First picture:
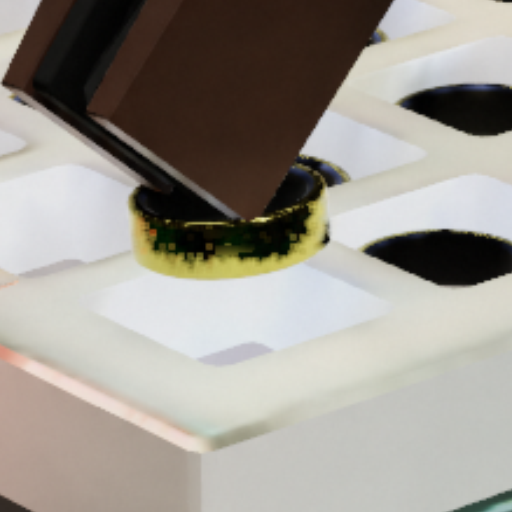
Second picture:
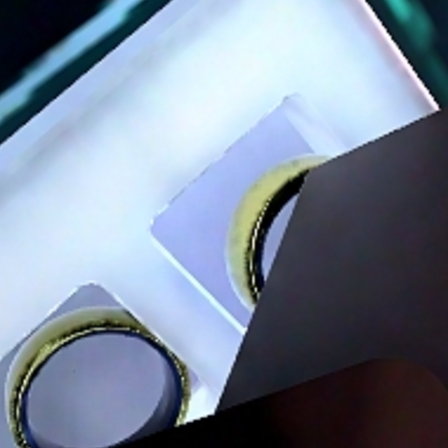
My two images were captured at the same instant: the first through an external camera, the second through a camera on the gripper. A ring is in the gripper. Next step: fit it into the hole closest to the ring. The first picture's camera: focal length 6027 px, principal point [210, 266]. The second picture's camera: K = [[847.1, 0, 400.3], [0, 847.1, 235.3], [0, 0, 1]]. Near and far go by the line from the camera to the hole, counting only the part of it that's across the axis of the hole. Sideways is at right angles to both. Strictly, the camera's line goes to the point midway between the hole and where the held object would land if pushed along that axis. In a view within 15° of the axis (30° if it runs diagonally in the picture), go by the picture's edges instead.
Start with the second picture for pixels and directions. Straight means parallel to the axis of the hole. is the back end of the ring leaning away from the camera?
yes
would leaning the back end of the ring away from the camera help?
no
